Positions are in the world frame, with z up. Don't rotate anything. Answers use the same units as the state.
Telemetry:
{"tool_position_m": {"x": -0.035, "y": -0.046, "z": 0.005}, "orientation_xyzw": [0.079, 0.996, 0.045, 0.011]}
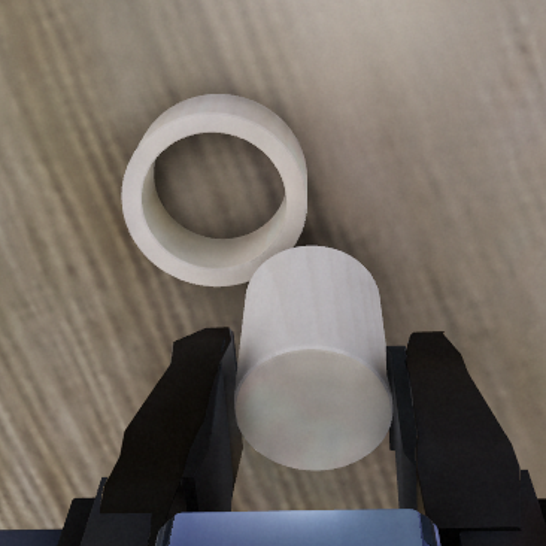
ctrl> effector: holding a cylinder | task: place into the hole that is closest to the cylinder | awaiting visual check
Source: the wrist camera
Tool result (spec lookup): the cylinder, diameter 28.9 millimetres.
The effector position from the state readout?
{"x": -0.035, "y": -0.046, "z": 0.005}

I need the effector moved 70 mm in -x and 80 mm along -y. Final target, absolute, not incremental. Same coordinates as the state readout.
{"x": -0.105, "y": -0.126, "z": 0.005}

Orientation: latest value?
[0.079, 0.996, 0.045, 0.011]
